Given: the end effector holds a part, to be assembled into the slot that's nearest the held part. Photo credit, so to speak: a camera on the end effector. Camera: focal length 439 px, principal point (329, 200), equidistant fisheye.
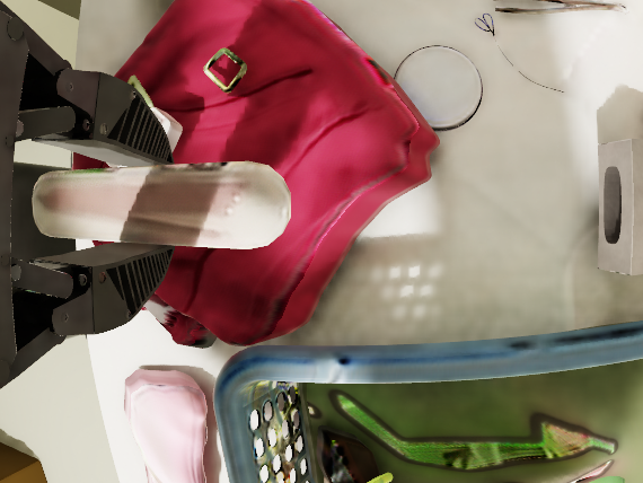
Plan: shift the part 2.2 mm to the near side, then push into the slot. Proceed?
No. That move goes the wrong way. Swing the part's rear end 20° to the near side, pivoting on its leading end. Shift the part 2.2 mm to the far side. Then push it straight in.
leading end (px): (289, 205)
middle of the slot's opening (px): (612, 205)
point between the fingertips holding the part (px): (149, 204)
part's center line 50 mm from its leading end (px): (177, 204)
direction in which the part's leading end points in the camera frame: [0.97, 0.00, -0.25]
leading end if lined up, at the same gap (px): (289, 206)
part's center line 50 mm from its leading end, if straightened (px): (158, 205)
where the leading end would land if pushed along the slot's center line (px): (615, 204)
